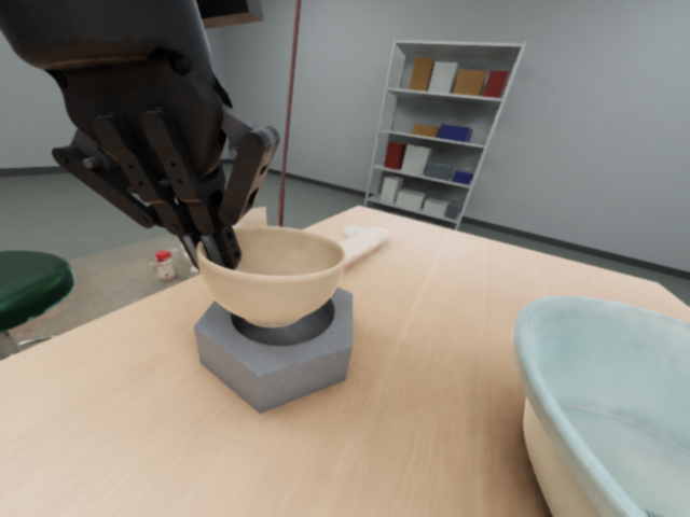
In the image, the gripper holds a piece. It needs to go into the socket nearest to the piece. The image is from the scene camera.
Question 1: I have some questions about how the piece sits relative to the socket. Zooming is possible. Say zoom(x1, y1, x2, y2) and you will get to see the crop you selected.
zoom(50, 150, 310, 410)
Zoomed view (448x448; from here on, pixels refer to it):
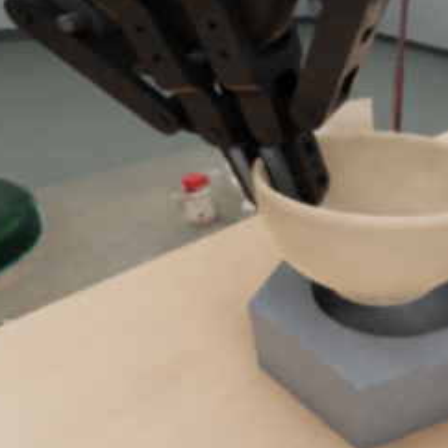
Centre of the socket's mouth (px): [404, 270]
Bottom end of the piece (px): [385, 272]
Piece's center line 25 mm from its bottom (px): [387, 224]
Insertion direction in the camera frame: [-0.14, 0.88, 0.46]
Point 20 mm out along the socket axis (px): [405, 235]
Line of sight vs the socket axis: 51°
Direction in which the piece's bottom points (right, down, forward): [-0.15, 0.92, 0.36]
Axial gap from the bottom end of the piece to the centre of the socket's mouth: 0.003 m
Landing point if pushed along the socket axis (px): [385, 277]
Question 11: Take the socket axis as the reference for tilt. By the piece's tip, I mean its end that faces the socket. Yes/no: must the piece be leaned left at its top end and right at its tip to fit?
yes
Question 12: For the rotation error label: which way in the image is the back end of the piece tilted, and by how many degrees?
Right, 2°
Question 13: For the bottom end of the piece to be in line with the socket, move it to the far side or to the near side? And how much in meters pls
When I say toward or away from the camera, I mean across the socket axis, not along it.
0.004 m to the far side
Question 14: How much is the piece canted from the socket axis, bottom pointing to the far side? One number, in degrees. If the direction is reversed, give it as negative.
-6
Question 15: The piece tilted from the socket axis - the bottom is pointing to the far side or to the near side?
Near side
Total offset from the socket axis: 0.010 m
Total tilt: 6°
